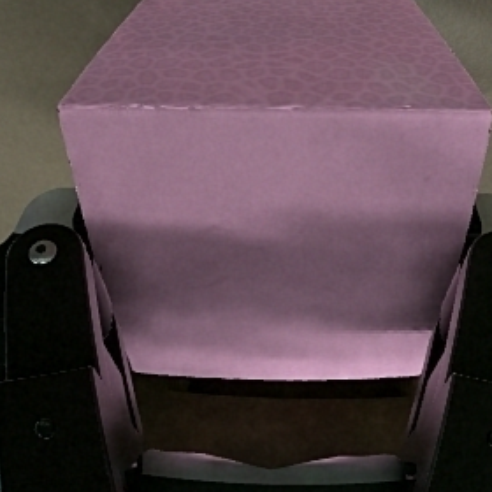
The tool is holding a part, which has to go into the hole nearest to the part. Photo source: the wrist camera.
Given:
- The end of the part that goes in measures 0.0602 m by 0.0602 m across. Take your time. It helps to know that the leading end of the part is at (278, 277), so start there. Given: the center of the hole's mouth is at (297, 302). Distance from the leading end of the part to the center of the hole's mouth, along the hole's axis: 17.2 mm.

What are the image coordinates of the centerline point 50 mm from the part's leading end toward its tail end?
(280, 94)

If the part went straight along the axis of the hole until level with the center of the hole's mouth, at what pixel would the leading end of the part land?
(279, 320)

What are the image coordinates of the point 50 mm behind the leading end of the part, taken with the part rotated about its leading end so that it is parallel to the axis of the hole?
(276, 91)

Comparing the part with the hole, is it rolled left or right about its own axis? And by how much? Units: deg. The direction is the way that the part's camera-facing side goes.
right, 2 deg

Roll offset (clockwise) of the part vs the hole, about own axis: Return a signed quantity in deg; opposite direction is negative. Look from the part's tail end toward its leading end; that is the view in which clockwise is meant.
-2

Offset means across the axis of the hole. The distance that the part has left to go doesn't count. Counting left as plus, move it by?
-4.9 mm

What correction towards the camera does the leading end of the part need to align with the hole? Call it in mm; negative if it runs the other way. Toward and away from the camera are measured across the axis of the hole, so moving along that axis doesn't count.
-6.1

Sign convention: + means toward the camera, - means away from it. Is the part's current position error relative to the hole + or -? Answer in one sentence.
The error is +.

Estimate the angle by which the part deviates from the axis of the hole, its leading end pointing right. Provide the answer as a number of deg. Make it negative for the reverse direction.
-1

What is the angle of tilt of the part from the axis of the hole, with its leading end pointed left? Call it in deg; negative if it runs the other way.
+1
